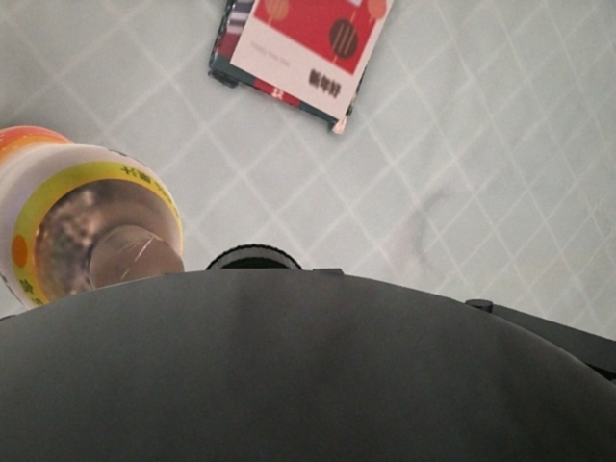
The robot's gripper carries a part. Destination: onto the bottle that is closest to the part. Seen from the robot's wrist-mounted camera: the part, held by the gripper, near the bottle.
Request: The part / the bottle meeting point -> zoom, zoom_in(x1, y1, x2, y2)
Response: zoom_in(20, 40, 390, 410)
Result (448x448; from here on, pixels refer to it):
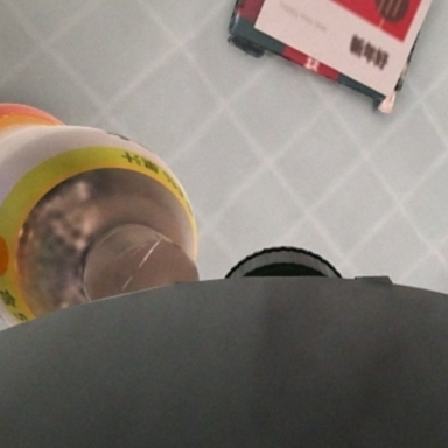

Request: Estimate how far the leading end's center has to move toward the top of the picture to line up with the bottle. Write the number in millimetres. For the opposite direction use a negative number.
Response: -2.8

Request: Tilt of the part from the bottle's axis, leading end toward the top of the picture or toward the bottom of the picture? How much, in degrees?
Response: down, 6°

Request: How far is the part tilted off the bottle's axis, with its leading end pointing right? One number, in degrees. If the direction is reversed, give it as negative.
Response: 27

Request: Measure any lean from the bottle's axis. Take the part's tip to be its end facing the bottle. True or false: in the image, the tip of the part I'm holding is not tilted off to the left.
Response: True
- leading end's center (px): (283, 315)
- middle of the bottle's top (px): (152, 288)
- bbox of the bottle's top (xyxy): [101, 239, 199, 336]
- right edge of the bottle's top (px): (199, 280)
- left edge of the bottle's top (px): (101, 297)
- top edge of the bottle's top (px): (149, 239)
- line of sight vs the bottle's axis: 25°
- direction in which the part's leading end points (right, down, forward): [-0.08, -0.14, 0.99]
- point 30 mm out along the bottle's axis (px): (197, 324)
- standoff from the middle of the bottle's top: 41.4 mm
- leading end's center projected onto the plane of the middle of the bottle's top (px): (209, 268)
